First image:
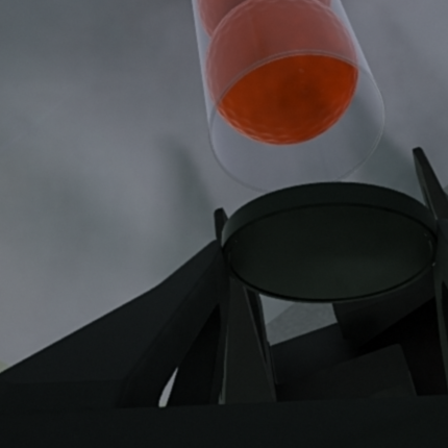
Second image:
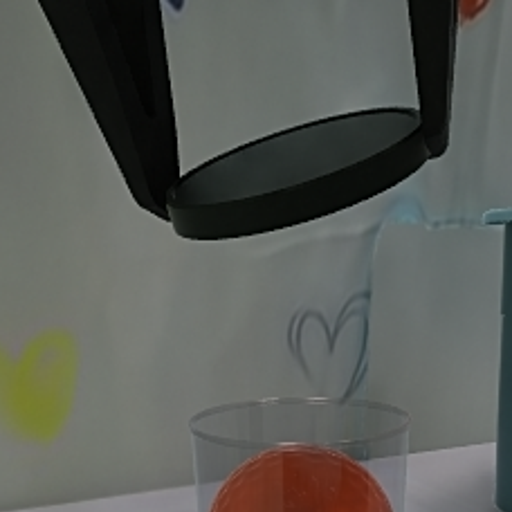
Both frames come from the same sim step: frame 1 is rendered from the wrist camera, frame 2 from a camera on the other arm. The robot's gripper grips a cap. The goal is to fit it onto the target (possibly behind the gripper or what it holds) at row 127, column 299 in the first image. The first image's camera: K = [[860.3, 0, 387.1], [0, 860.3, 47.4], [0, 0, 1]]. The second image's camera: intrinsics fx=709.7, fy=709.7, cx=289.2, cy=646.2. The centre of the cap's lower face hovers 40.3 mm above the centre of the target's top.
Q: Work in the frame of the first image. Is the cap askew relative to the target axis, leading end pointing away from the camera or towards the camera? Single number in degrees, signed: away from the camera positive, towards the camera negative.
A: -16
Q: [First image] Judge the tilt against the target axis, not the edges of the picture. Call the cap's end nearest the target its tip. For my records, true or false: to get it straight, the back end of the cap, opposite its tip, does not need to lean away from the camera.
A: True
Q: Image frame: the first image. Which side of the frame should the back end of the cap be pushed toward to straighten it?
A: Right
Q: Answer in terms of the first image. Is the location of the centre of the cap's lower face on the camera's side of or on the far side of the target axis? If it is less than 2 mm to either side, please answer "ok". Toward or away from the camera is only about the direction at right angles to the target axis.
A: ok
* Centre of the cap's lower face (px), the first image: (330, 237)
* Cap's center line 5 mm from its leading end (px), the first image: (331, 258)
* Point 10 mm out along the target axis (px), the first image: (306, 152)
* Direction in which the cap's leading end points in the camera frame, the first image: [-0.06, -0.77, 0.64]
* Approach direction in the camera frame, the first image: [-0.25, -0.52, 0.82]
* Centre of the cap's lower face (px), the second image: (297, 186)
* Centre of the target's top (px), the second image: (299, 416)
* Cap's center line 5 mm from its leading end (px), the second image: (290, 154)
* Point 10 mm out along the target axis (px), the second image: (299, 365)
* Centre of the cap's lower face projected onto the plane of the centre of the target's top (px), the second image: (300, 417)
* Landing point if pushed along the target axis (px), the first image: (300, 128)
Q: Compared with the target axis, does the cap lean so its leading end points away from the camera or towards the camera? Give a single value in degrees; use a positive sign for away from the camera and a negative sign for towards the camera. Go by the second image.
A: +16
